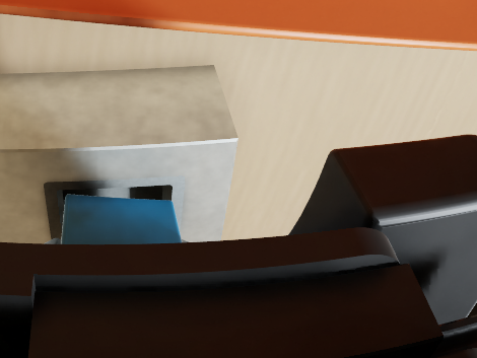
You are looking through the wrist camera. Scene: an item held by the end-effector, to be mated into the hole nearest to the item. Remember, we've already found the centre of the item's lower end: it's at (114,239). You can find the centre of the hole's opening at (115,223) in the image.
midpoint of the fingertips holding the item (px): (111,250)
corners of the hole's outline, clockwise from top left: (56,189), (172,184), (167,251), (64,256)
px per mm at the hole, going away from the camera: 2.0
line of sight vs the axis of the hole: 51°
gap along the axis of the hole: 8.3 mm
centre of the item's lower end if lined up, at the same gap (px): (116,245)
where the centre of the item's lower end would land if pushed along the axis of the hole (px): (113,217)

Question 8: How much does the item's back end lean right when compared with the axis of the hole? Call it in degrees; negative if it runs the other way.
0

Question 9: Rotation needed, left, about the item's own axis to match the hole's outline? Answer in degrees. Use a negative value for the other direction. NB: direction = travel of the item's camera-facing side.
7

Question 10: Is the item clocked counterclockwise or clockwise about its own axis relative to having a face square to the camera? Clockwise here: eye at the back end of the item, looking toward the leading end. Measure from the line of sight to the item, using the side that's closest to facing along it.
clockwise

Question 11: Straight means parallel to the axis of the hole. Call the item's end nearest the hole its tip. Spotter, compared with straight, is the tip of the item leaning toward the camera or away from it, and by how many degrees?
Away from the camera, 17°

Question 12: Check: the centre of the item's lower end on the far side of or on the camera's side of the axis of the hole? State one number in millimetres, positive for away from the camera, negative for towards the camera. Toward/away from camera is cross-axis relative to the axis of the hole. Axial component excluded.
-3.0

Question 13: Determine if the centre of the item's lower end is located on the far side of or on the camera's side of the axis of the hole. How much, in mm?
camera's side, 3.0 mm
